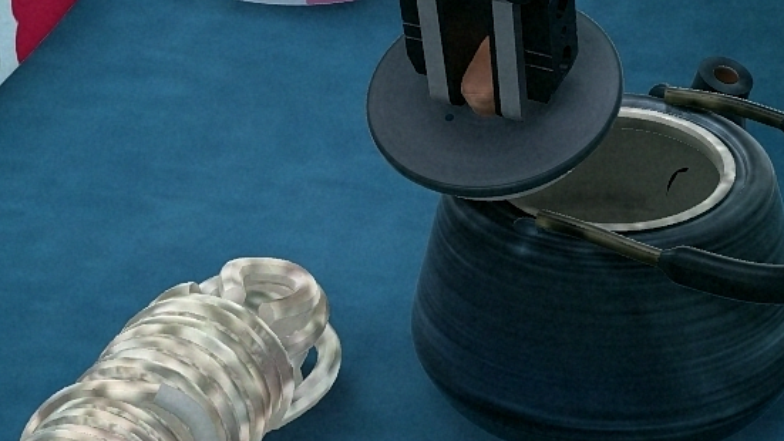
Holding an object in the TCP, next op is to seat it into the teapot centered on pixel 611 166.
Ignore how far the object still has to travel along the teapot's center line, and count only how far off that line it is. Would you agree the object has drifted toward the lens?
Yes
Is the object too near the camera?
Yes
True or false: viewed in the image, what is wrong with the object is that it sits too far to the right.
False
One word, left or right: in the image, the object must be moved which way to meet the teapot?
right
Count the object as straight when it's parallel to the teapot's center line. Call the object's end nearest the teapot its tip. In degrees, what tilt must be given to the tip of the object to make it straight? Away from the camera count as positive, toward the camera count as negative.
-20°
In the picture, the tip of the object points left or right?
right
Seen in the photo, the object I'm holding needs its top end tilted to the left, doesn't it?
No
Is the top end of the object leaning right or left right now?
Left
